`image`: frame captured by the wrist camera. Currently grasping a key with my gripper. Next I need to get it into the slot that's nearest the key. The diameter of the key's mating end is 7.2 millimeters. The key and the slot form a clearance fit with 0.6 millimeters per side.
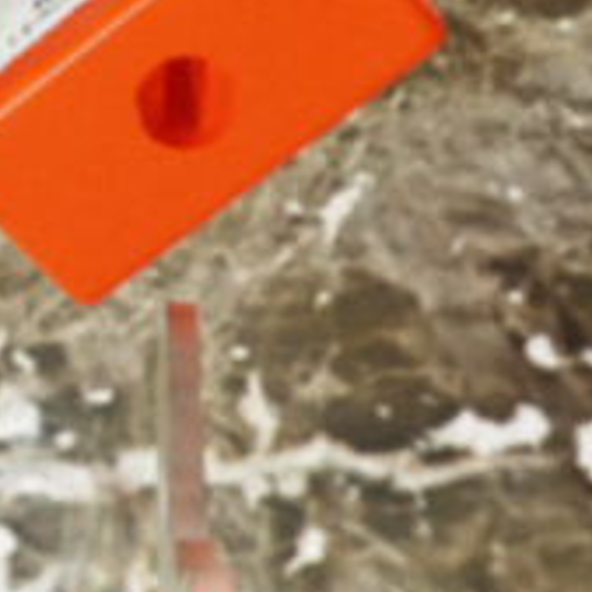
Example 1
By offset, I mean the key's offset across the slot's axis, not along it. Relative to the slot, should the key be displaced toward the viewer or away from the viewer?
Toward the viewer

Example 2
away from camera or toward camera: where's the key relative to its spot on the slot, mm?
away from camera, 2.1 mm

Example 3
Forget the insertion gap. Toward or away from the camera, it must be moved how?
Toward the camera

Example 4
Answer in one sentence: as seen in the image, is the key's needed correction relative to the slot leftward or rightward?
Its needed correction is rightward.

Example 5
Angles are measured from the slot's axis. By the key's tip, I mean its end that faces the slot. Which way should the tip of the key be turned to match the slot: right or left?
Left

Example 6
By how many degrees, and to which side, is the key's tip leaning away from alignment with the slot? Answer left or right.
3.3 degrees, right
